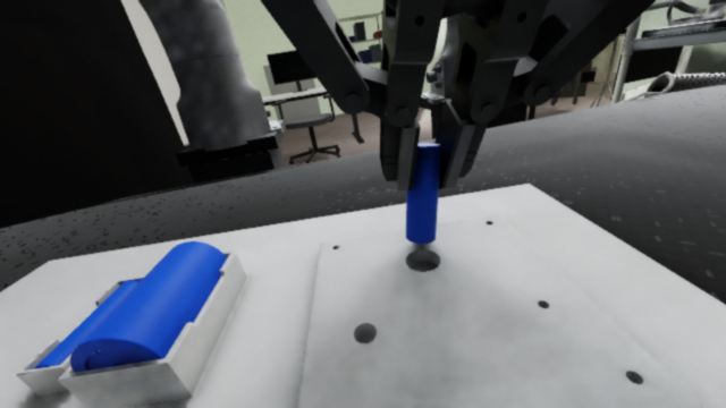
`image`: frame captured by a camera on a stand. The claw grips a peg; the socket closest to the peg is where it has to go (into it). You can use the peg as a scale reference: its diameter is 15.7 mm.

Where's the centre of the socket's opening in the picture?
(422, 259)
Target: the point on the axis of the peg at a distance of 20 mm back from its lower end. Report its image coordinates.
(421, 202)
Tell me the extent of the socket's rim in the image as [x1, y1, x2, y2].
[405, 249, 440, 271]
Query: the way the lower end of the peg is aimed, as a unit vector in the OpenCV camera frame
[0.03, 0.95, 0.30]
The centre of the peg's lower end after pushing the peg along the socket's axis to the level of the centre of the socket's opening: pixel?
(421, 246)
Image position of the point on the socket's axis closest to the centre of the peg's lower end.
(422, 250)
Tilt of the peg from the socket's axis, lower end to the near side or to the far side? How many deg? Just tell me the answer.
9.8° to the near side
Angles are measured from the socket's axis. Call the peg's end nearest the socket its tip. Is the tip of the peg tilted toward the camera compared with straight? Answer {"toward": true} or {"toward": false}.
{"toward": true}
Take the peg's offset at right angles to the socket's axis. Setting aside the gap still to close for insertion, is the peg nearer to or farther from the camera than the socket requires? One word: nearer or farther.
farther
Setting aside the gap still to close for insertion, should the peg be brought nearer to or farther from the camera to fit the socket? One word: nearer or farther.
nearer
